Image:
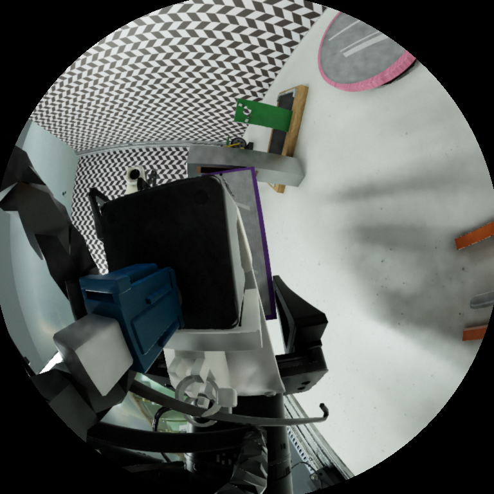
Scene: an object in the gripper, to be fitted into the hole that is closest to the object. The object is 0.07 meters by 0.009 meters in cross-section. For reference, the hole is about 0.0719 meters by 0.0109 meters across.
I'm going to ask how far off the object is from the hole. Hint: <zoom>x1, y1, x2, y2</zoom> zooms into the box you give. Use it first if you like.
<zoom>160, 110, 280, 230</zoom>
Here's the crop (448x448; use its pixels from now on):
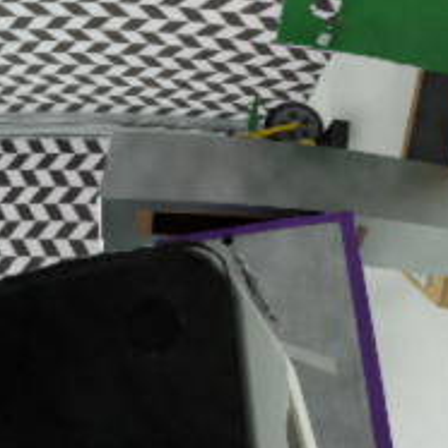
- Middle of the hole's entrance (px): (252, 228)
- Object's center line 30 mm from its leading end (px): (257, 298)
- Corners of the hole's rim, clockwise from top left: (151, 211), (354, 226), (346, 247), (151, 234)
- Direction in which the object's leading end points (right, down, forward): [-0.11, -0.95, 0.30]
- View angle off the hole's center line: 42°
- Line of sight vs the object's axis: 47°
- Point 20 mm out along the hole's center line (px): (254, 267)
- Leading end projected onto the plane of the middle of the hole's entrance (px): (252, 223)
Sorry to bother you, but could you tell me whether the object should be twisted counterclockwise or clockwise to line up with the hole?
Clockwise
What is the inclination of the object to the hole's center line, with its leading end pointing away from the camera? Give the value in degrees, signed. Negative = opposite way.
-5
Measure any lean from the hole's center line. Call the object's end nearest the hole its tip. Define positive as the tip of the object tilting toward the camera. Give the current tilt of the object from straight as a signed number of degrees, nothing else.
5
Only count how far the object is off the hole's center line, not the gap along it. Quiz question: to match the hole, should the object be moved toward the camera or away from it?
Away from it
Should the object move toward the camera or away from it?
away
